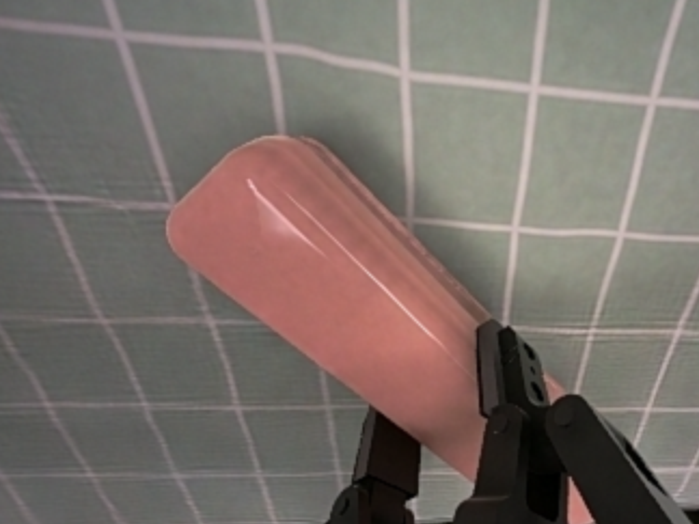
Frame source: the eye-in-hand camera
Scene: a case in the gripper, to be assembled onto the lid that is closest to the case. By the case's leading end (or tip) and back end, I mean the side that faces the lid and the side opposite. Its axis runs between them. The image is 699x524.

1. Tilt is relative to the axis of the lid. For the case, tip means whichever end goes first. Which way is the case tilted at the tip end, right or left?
Right

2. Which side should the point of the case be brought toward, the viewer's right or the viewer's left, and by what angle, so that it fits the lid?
The viewer's left, 4°

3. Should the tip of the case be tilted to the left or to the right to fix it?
The tip should be tilted to the left.

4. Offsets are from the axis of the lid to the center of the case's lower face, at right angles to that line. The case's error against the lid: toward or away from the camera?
Toward
